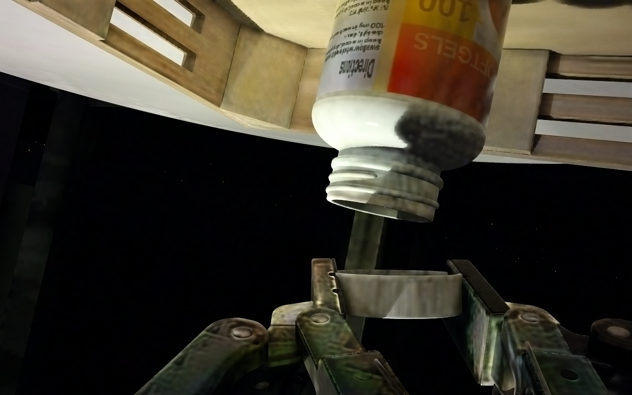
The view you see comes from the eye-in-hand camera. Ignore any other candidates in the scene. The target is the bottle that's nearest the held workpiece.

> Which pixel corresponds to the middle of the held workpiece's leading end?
[394, 272]

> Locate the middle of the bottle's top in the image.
[378, 211]

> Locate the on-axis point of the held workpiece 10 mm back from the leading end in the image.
[395, 305]

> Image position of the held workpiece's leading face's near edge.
[396, 275]

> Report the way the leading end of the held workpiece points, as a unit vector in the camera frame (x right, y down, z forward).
[0.01, -1.00, 0.10]

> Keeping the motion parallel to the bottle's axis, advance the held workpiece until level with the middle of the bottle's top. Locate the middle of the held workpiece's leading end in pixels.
[406, 215]

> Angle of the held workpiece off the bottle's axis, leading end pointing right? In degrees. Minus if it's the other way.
-12

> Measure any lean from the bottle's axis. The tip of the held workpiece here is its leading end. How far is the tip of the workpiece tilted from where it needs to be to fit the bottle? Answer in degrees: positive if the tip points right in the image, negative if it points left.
-12°

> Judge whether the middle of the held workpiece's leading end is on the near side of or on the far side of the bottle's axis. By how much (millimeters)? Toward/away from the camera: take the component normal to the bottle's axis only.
Unclear from this view: probably between 9.0 mm to the near side and 6.0 mm to the far side. I'd look again from closer, or from another side.
